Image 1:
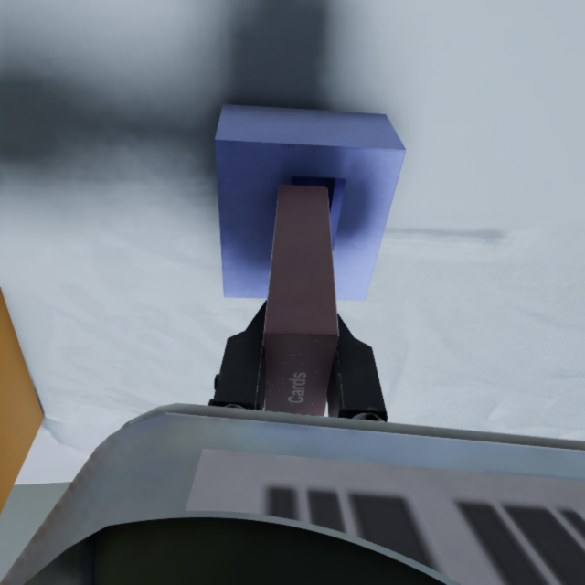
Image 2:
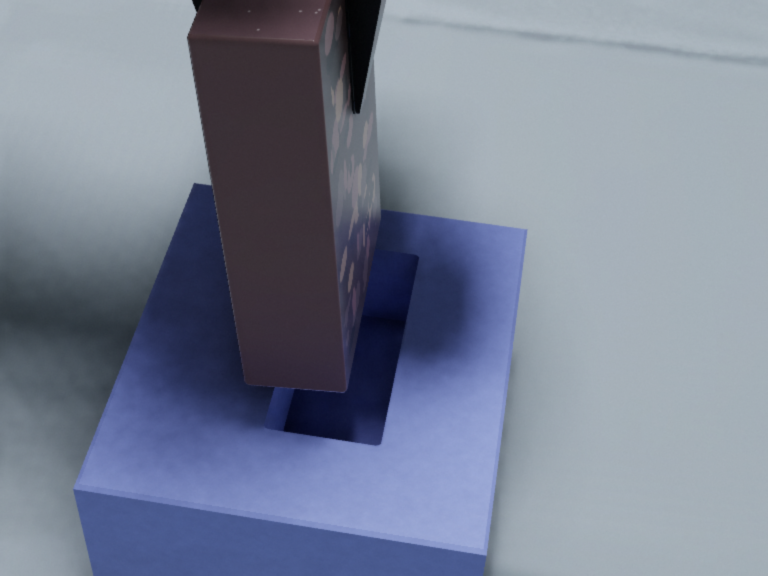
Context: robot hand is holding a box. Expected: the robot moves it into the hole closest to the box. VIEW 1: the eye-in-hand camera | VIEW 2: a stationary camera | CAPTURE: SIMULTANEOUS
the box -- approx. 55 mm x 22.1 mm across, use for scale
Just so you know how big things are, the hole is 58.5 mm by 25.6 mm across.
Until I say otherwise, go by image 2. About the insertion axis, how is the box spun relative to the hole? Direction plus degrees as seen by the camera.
CCW 1.7°

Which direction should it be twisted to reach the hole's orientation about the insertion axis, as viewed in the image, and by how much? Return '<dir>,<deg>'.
clockwise,1.7

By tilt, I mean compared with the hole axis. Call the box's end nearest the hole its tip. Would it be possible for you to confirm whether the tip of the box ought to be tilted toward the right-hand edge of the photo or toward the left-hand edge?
It ought to be tilted toward the left-hand edge.

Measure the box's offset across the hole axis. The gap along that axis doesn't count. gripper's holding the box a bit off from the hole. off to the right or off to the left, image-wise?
to the left

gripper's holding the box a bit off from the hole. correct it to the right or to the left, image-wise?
to the right

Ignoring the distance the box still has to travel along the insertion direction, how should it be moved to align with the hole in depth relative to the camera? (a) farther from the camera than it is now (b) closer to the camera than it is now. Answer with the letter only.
b

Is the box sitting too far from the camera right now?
Yes

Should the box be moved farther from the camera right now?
No
